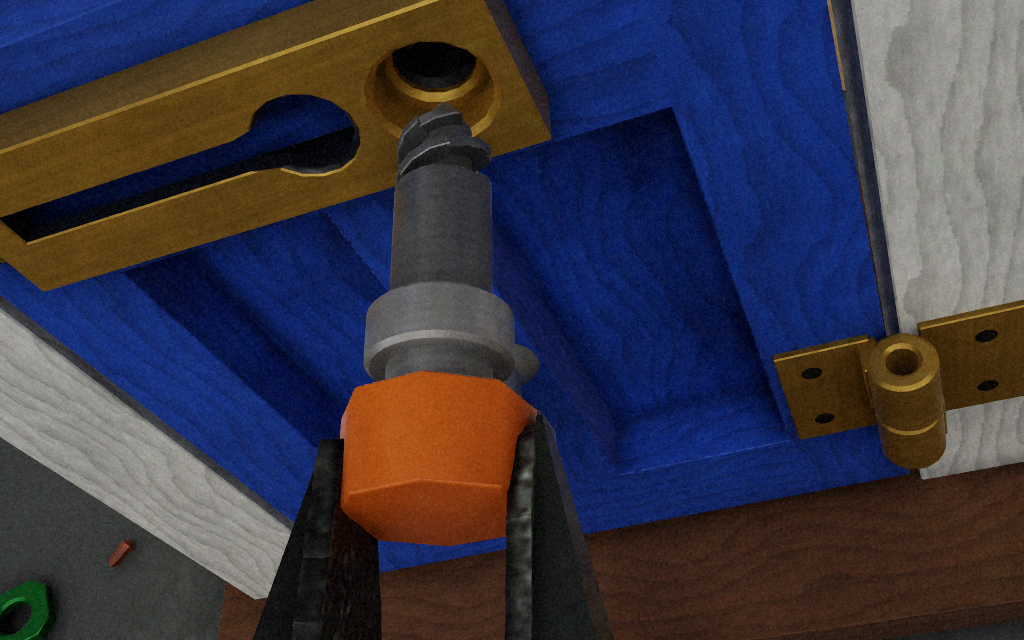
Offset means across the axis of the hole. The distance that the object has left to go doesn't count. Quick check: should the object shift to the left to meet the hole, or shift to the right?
It should shift to the left.

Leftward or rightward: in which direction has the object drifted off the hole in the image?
Rightward

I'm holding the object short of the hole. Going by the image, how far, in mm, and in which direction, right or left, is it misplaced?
1.7 mm, right

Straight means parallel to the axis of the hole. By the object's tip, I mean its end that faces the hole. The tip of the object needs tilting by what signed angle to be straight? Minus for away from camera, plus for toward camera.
-8°

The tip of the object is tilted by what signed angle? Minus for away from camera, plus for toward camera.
+8°

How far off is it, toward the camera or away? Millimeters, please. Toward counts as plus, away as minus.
+9.5 mm

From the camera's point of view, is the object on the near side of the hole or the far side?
The near side.
